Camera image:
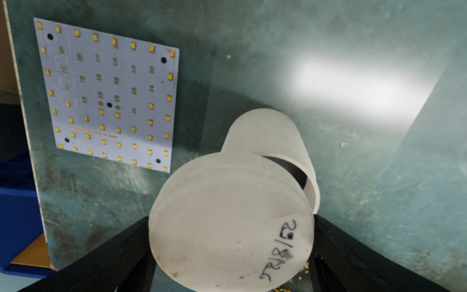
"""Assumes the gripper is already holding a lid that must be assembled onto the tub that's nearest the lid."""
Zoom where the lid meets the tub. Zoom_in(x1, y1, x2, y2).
zoom_in(100, 32, 360, 292)
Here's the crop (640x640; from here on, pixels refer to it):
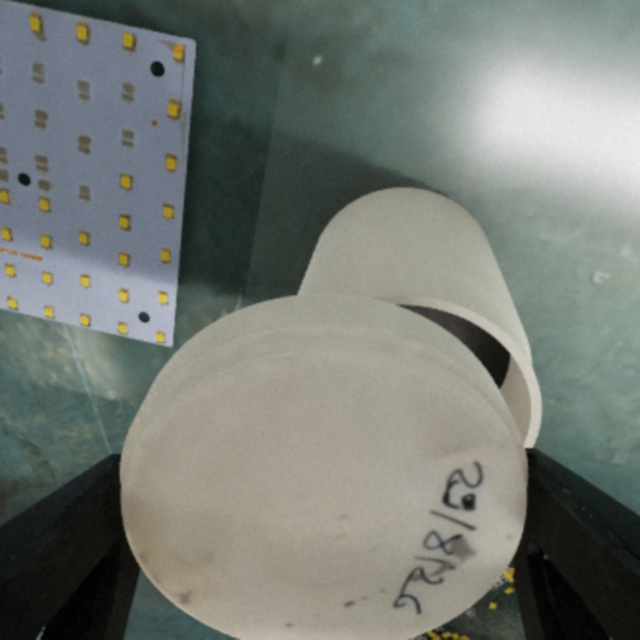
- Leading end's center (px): (324, 454)
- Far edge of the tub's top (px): (389, 514)
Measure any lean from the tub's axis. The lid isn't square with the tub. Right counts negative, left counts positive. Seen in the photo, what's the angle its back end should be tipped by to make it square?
7°
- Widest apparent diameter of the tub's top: 272 px
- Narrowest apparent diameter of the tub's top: 219 px
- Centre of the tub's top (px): (401, 415)
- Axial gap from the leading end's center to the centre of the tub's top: 16 mm
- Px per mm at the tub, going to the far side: 4.1
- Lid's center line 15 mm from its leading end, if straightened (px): (312, 525)
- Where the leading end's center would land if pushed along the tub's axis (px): (334, 397)
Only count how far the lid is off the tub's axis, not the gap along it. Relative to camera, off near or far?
Near
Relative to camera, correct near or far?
Far
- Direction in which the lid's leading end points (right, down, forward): [0.00, -0.42, 0.91]
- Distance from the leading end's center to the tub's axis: 14 mm
